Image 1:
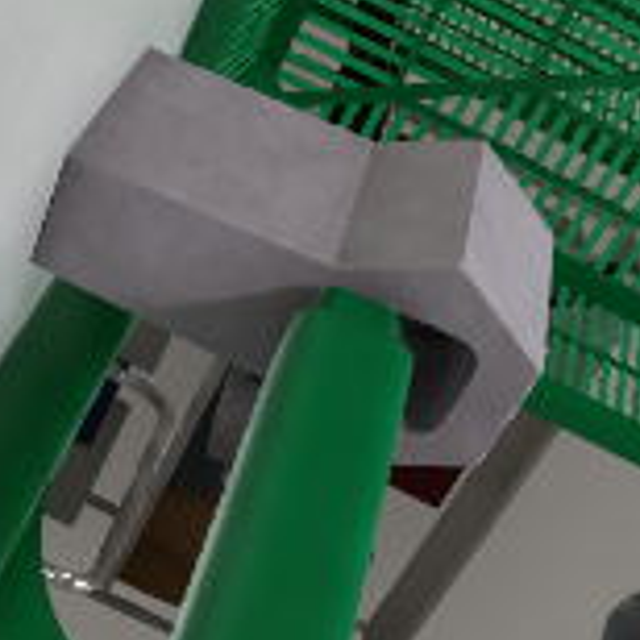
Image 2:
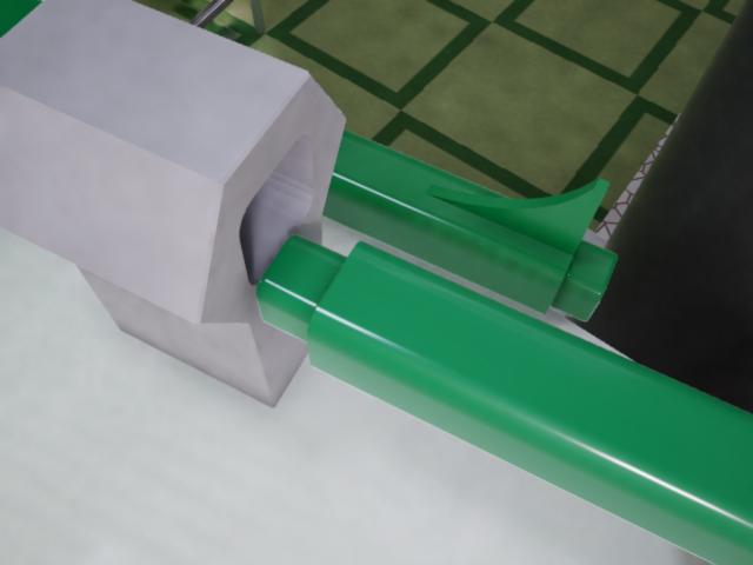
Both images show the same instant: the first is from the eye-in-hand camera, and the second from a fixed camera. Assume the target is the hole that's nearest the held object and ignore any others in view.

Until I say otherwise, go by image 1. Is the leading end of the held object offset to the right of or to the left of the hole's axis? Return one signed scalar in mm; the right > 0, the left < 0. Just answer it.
-11.2

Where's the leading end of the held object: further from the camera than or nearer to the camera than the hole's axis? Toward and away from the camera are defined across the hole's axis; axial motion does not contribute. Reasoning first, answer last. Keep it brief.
Image 1: leading end at [351, 326], hole at [398, 372]
Image 2: leading end at [277, 277], hole at [280, 211]
Let g be the gap along the axis, d the offset away from image 1's camera, and s the offset to the right in image 1
s ≈ -11.2 mm
In image 1 it looks -6.4 mm out along the axis: 0.61 g + 0.79 d + 0.03 s = -6.4
In image 2 it looks 4.9 mm out along the axis: 0.94 g + 0.11 d - 0.33 s = 4.9
Solving: g = 2.4 mm, d = -9.5 mm
=> nearer

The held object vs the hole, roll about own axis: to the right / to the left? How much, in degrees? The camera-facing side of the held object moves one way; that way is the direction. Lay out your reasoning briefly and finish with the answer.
Across its leading end, its midline runs from [312, 309] to [389, 343]
Matched to the hole, that would run from [312, 308] to [389, 343]
So it's rolled about 1° to the left
=> left, 1°
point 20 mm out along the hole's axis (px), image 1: [383, 436]
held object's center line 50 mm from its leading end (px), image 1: [299, 503]
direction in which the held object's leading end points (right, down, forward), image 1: [0.22, -0.52, 0.82]
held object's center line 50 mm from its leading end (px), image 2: [501, 381]
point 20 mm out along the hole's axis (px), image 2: [370, 252]
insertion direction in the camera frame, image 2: [-0.89, -0.41, 0.20]
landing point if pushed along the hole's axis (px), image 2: [267, 272]
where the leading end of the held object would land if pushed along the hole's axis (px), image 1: [353, 319]
